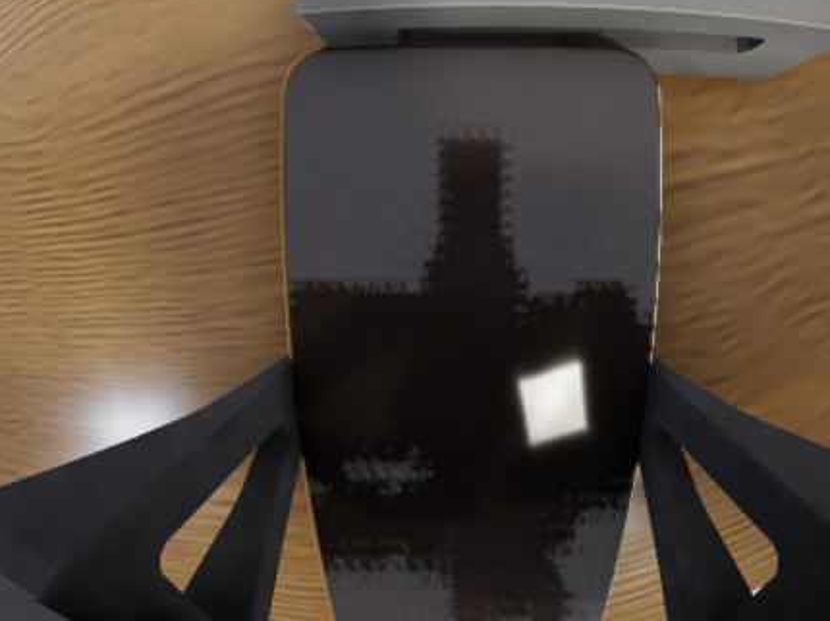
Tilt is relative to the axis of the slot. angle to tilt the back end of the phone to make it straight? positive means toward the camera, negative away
+4°

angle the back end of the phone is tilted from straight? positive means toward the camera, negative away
-4°

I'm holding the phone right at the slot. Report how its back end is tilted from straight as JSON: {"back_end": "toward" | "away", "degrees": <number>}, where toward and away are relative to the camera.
{"back_end": "away", "degrees": 4}

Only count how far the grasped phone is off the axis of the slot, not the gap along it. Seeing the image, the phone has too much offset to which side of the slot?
The left

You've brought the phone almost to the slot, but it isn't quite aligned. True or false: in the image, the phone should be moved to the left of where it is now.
False
